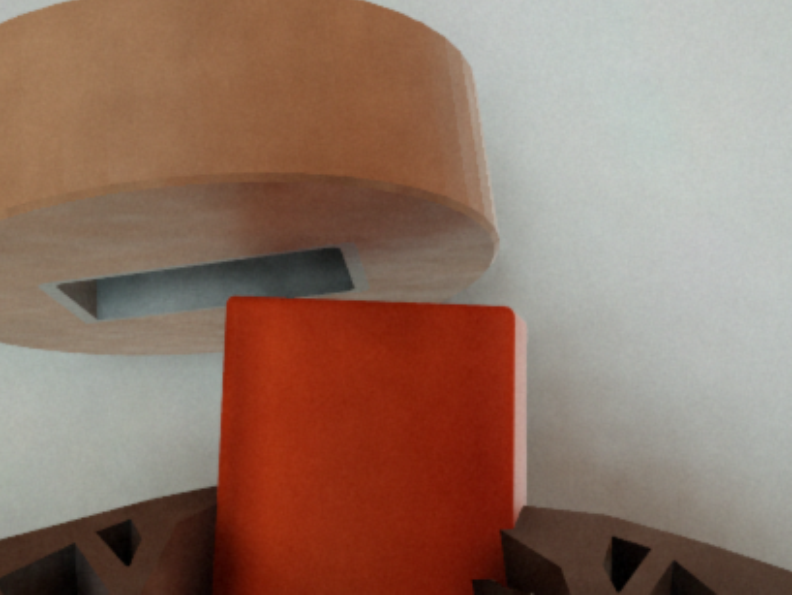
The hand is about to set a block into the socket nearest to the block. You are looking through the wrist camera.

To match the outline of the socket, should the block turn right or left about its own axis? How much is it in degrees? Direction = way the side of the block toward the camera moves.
7.5° right
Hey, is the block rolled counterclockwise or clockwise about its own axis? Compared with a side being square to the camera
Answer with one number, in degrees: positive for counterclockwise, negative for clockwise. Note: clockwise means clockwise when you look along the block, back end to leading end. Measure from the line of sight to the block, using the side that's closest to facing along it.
+11.8
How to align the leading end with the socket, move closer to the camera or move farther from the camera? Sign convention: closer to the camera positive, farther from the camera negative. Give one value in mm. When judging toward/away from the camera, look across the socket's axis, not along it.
-9
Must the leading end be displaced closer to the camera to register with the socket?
No
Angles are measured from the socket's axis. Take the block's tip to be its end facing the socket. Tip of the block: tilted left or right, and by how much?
Right by 7.8°
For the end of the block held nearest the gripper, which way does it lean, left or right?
left
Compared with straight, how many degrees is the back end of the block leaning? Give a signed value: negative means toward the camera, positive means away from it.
+9.3°
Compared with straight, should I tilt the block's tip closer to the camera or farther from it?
Farther from the camera.
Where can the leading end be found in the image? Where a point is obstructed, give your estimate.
[380, 302]
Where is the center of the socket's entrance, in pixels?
[211, 286]
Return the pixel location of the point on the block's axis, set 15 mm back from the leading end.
[374, 453]
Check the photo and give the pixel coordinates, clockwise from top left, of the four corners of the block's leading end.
[222, 291], [513, 295], [527, 312], [268, 308]
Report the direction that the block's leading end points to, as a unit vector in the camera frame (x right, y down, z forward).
[0.04, -0.98, 0.17]
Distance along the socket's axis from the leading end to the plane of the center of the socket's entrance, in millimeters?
6 mm
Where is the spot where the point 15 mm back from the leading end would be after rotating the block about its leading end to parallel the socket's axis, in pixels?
[396, 450]
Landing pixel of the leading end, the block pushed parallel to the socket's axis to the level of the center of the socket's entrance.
[373, 247]
